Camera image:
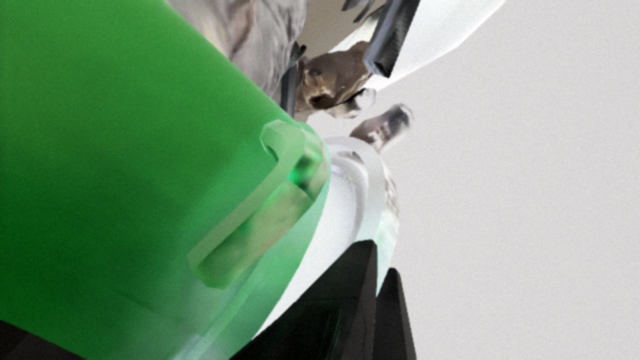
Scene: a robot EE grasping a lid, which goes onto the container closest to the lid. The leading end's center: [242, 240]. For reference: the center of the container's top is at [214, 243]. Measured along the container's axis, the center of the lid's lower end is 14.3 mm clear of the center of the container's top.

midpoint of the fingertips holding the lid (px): [373, 254]
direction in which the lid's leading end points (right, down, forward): [-0.57, -0.70, -0.44]
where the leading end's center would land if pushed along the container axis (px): [226, 228]
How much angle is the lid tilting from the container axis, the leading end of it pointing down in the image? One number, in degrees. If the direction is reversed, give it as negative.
-5.9
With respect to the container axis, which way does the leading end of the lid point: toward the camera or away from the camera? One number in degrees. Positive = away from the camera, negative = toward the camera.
-1.5
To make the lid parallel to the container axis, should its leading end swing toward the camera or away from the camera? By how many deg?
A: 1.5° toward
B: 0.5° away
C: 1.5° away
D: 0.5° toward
C
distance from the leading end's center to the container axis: 11.6 mm
